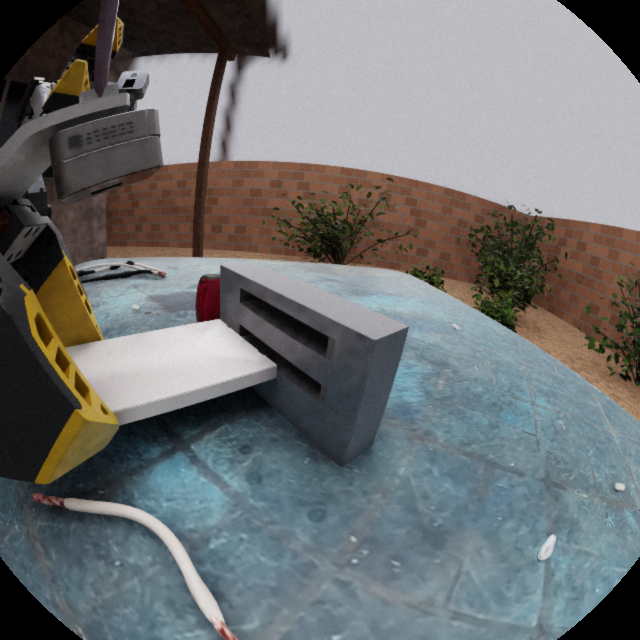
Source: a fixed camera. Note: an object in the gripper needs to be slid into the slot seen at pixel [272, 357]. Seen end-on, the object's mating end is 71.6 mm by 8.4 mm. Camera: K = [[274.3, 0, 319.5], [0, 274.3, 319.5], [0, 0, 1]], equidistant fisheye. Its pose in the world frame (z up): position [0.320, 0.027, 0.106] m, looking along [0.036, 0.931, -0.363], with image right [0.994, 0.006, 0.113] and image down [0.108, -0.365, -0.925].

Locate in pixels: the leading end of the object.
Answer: (244, 343)

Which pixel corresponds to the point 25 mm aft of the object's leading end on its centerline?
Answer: (206, 352)

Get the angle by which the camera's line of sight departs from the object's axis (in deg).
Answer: 63

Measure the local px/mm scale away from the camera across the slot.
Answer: 1.0

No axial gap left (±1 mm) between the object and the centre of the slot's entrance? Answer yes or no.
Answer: Yes

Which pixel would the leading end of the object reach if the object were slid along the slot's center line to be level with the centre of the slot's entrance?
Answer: (244, 343)

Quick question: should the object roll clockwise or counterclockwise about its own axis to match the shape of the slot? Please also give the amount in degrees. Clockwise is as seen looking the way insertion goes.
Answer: 1° clockwise

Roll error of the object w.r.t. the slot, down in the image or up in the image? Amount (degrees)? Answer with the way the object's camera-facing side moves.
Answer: 1° up

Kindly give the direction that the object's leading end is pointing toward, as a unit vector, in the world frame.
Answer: [0.71, 0.70, -0.03]

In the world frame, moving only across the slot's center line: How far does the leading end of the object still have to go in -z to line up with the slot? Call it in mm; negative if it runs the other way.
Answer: -5.7

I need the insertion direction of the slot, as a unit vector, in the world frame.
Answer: [0.72, 0.69, 0.00]

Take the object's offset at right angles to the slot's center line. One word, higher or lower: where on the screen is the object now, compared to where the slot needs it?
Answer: higher

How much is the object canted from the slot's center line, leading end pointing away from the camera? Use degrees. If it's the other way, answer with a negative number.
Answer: 2

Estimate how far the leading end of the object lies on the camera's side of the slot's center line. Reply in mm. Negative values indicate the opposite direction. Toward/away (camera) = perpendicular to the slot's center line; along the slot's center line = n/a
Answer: -28.7

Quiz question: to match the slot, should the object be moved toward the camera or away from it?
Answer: Toward it
